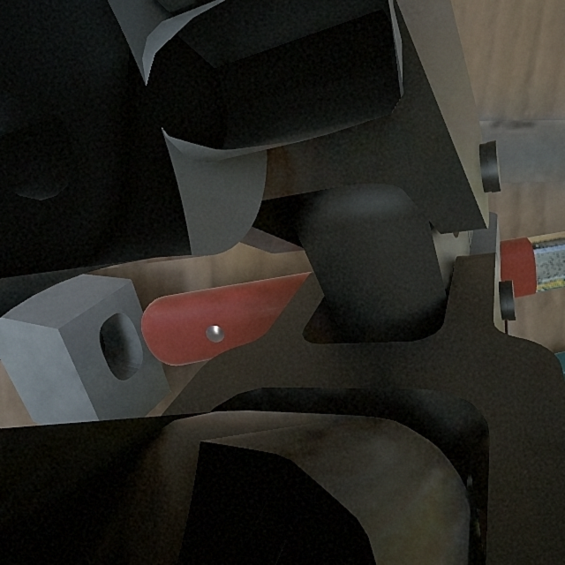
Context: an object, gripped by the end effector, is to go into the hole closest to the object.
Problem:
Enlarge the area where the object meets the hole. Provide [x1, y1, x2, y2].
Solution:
[50, 230, 360, 540]
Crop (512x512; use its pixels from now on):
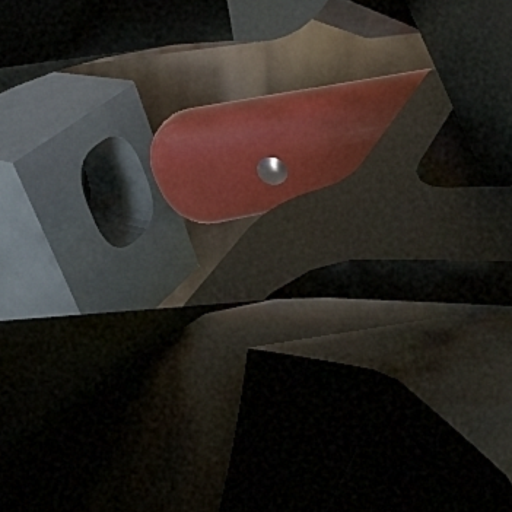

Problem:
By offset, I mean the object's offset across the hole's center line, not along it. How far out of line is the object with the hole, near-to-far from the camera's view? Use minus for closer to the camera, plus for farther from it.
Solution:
-2.6 mm

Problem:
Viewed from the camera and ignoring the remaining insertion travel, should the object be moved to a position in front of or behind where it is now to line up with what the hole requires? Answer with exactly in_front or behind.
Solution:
behind

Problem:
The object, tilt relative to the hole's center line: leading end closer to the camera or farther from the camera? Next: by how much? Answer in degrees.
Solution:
Closer, 14 degrees
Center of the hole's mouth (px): [118, 192]
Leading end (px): [160, 173]
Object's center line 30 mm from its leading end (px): [356, 139]
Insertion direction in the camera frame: [-0.86, -0.08, 0.51]
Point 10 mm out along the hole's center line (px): [165, 202]
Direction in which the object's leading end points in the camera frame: [-0.96, 0.18, 0.22]
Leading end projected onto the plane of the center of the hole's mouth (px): [112, 164]
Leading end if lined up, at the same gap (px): [166, 202]
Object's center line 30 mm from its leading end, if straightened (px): [330, 205]
